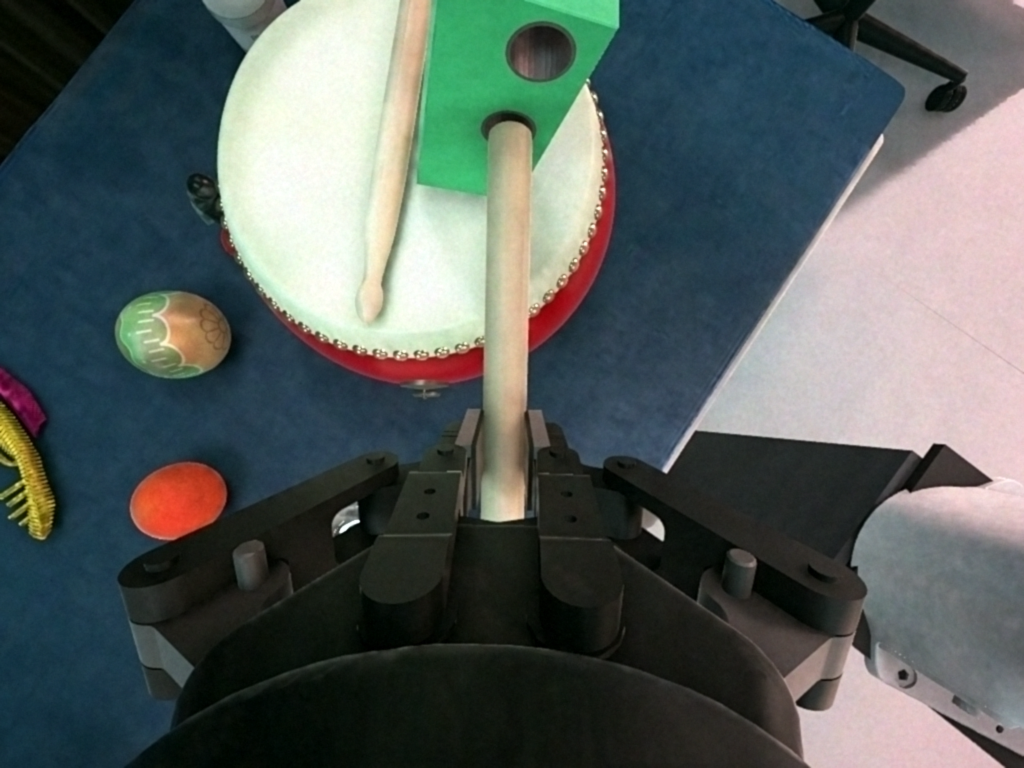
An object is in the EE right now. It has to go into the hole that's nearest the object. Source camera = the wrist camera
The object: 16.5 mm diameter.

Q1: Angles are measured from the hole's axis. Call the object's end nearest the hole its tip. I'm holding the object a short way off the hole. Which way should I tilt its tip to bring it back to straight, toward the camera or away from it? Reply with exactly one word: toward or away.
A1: away

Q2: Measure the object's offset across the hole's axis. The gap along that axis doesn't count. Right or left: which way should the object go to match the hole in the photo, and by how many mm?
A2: Left, 0.7 mm

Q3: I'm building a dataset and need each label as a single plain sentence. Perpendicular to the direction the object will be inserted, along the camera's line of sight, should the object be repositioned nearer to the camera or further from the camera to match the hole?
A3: It should be repositioned further from the camera.

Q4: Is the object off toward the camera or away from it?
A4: toward

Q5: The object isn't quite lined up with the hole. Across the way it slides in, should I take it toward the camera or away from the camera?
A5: away
